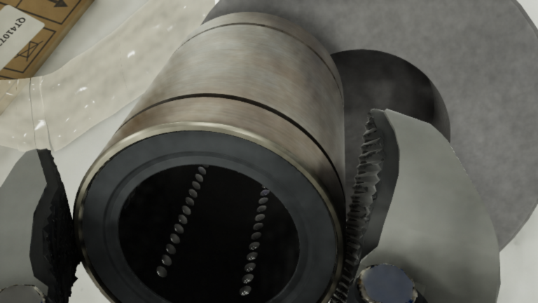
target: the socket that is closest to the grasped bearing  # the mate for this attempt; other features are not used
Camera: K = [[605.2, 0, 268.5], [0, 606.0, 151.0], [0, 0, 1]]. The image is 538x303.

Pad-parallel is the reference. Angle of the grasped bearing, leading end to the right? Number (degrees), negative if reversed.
7
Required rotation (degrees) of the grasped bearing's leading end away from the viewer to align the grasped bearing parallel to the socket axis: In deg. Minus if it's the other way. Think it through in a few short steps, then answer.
Leading end at [253, 100]
50 mm back along its center line: [224, 192]
If it were straight, that would be at [220, 157]
The difference has a component of 34.9 px away from the viewer
At about 4.37 px/mm, that's 34.9 / 4.37 = 8.0 mm
Its tail end leans asin(8.0 / 50) = 9° that way, so its leading end points toward the viewer
=> 9
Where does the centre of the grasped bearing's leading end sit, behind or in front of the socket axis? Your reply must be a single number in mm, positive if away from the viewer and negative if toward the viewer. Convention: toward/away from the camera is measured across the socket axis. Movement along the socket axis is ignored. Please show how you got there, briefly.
Leading end at [253, 100], socket at [358, 138]
Gap along the axis ≈ 6.0 mm
Pushed straight in, it lands at [255, 95]
Its miss has a component of 22.8 px toward the viewer
Scale that way ≈ 3.25 px/mm
Offset = 22.8 / 3.25 = 7.0 mm
=> -7.0
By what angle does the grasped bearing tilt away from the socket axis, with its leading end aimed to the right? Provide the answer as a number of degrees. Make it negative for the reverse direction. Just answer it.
-2
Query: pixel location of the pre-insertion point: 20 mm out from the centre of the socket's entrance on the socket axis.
[360, 161]
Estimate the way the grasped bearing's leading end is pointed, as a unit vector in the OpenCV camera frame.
[0.10, -0.47, 0.88]
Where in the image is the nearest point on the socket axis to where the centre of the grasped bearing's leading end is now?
[359, 144]
